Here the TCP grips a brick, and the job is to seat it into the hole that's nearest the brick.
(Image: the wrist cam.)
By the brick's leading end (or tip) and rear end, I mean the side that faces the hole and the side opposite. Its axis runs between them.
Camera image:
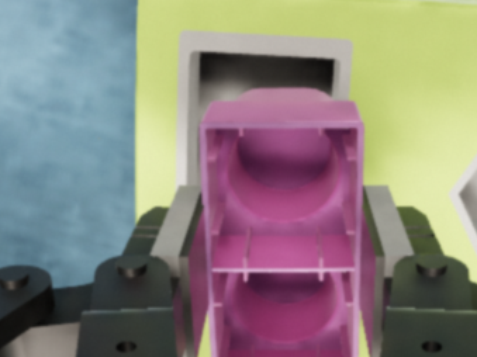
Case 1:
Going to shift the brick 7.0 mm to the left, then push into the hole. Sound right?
Not yet. Twist the brick 4° clockwise, as seen from its rear end. Then make that move, and slide it straight in.
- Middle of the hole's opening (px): (258, 185)
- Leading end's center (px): (285, 204)
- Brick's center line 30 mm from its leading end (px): (283, 254)
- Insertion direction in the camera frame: [-0.03, -0.18, 0.98]
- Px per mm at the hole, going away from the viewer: 3.6
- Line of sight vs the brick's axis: 21°
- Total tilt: 0°
